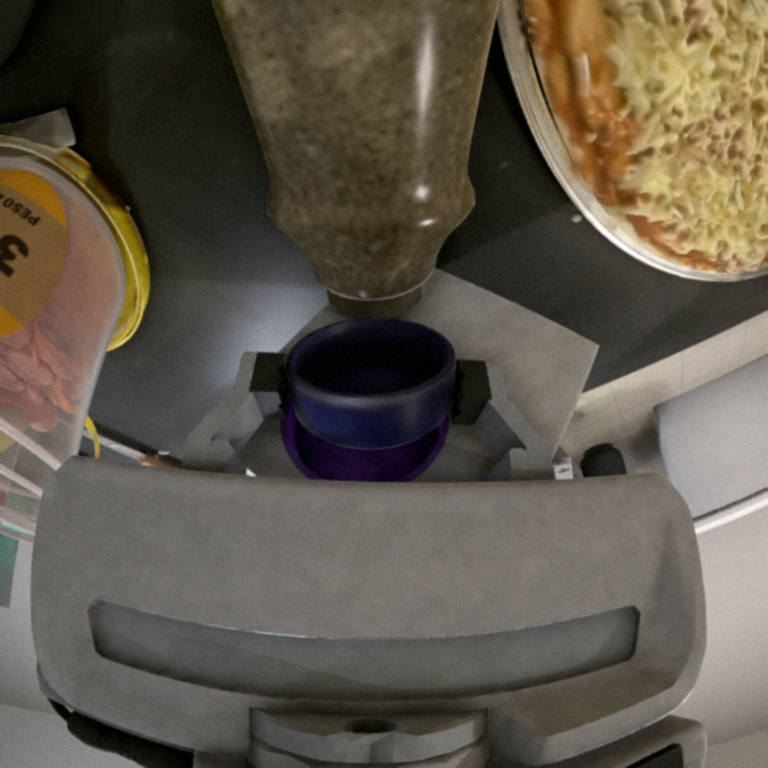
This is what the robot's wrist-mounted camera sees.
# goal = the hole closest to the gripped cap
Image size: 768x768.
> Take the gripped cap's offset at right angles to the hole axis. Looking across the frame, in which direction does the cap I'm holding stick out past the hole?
To the right.
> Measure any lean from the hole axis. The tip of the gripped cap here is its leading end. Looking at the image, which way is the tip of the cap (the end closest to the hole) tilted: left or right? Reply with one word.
left
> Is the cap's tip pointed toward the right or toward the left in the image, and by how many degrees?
Toward the left, 5°
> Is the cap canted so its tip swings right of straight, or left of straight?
Left
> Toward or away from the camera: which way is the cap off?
Toward the camera
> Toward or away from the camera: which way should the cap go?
Away from the camera
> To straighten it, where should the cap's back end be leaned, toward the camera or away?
It should be leaned toward the camera.
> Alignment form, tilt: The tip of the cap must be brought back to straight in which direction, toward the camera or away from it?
The tip must be brought back 24° away from the camera.
